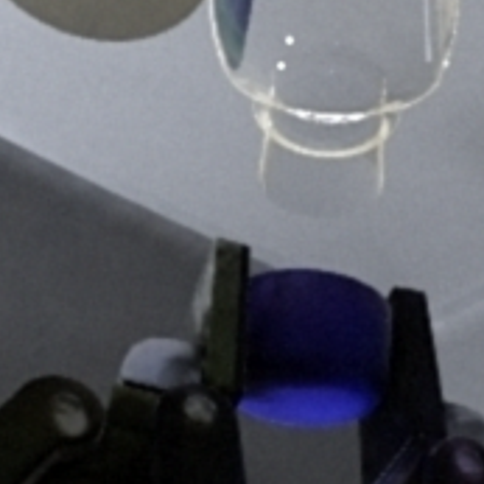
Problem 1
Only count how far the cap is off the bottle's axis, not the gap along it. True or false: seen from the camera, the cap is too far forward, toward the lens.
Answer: False
